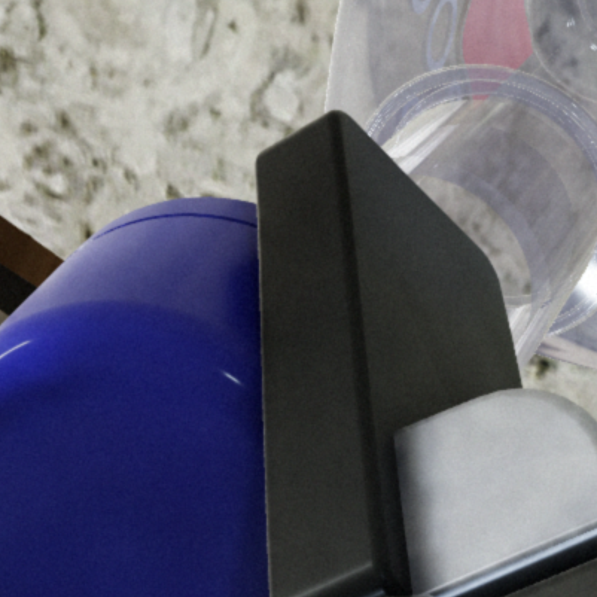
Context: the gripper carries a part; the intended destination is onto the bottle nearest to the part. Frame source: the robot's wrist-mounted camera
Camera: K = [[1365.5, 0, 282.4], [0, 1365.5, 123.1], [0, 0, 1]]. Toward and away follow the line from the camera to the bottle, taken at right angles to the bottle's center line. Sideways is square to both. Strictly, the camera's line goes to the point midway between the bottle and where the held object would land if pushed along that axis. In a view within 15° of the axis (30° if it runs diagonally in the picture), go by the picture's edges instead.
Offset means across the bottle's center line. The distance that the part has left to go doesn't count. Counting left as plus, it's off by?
6.0 mm

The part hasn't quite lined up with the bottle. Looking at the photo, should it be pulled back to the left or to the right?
It should be pulled back to the right.

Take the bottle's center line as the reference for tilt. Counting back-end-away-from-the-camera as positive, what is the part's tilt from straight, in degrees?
-8 degrees

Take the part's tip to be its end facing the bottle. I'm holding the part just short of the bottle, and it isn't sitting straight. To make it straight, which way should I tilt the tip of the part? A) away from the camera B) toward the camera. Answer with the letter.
B

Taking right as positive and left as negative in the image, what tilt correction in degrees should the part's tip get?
7°

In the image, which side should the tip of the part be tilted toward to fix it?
Right

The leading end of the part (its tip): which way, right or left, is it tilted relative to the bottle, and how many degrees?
Left, 7°
